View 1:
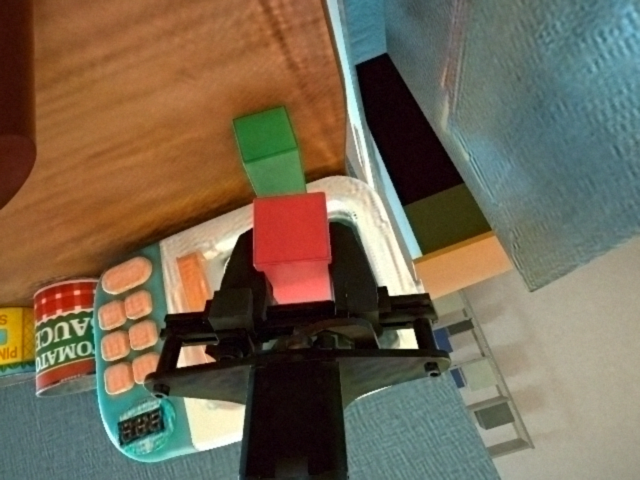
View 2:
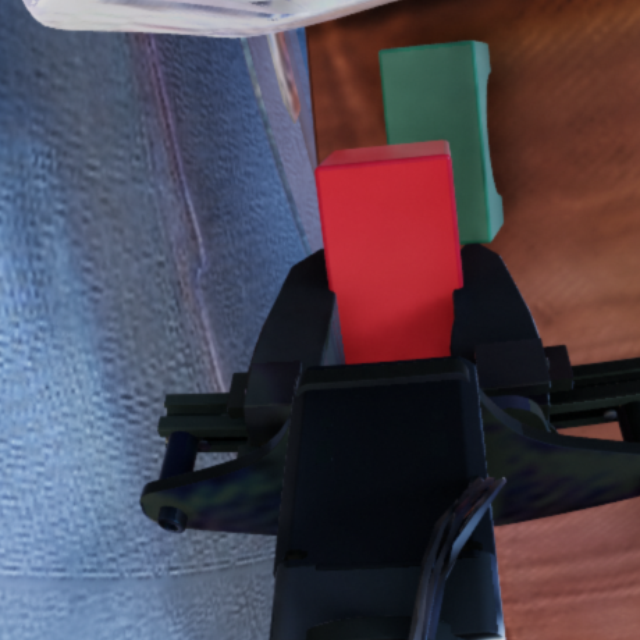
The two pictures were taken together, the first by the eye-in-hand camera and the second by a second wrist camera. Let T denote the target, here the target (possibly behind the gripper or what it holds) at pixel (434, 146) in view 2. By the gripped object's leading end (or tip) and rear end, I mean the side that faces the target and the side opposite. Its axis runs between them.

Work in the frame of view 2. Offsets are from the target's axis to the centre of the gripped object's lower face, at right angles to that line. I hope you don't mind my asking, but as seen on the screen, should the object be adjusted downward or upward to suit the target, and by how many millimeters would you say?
Upward, 25 mm
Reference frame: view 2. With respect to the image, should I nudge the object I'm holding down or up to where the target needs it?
up
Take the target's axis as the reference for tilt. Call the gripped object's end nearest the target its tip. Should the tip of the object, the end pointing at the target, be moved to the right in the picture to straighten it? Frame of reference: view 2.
Yes
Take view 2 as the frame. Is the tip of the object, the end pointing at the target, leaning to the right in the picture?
No
